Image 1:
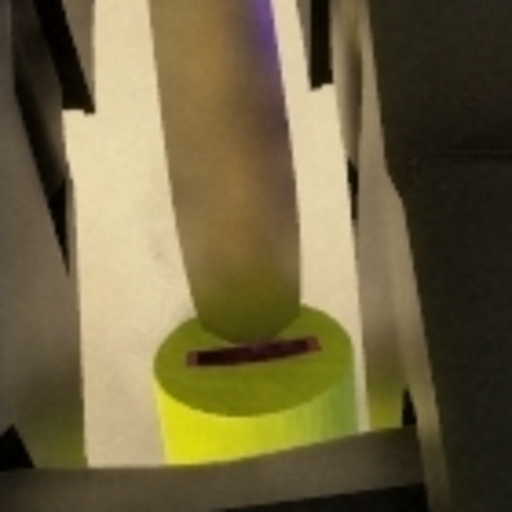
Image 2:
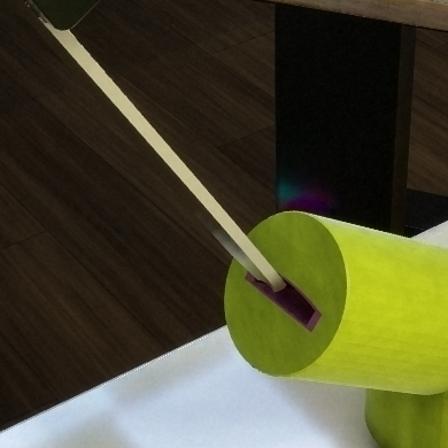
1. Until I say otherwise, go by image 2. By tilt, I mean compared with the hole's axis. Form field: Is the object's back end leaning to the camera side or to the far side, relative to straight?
The back end leans 11° to the camera side.

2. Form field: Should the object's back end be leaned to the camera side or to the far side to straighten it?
The back end should be leaned 11° to the far side.

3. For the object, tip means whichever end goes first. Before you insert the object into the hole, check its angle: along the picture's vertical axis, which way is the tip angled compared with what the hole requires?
Down

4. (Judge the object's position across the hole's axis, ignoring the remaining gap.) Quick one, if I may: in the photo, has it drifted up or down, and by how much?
Up, 1.6 mm

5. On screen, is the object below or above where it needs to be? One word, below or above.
above
